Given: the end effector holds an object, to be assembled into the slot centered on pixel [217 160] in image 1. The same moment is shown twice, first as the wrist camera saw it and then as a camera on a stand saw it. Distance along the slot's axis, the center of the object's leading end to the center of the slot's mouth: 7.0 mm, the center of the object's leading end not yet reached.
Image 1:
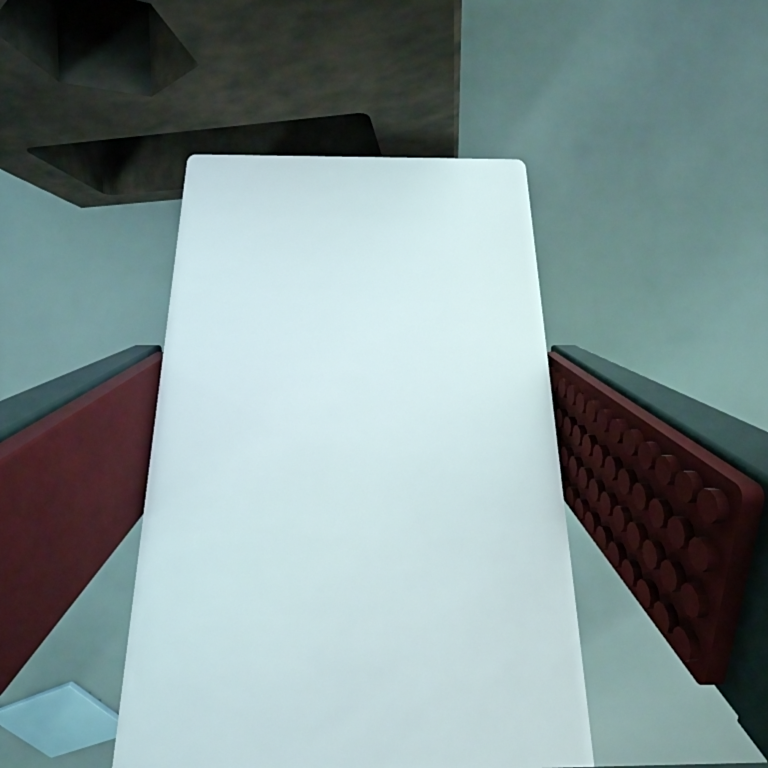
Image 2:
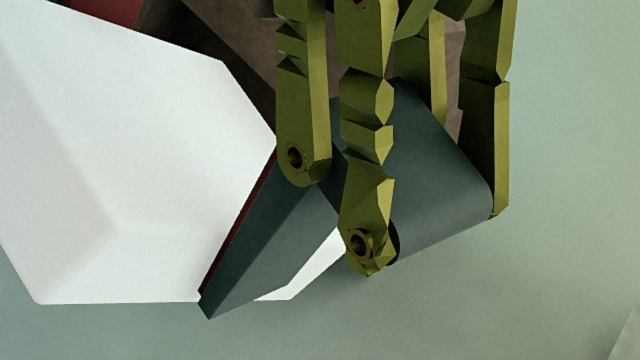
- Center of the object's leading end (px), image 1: (358, 193)
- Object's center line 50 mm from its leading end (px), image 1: (358, 418)
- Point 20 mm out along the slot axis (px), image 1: (221, 255)
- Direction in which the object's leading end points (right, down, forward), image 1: [-0.01, -0.95, 0.31]
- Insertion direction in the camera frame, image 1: [-0.04, -1.00, 0.01]
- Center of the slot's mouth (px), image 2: (217, 90)
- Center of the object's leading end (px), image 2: (255, 177)
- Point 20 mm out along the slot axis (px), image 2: (167, 97)
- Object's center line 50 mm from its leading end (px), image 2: (153, 159)
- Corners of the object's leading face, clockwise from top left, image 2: (162, 115), (222, 58), (355, 245), (289, 302)
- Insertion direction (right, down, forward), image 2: [0.60, -0.14, 0.79]
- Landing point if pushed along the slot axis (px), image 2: (271, 174)
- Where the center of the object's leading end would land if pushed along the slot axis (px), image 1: (357, 161)
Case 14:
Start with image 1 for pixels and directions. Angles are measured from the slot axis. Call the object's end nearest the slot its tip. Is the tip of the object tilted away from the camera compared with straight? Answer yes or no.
yes
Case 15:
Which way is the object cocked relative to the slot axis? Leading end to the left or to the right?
Right
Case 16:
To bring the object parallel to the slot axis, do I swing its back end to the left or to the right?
Right
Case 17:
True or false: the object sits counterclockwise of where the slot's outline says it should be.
False.
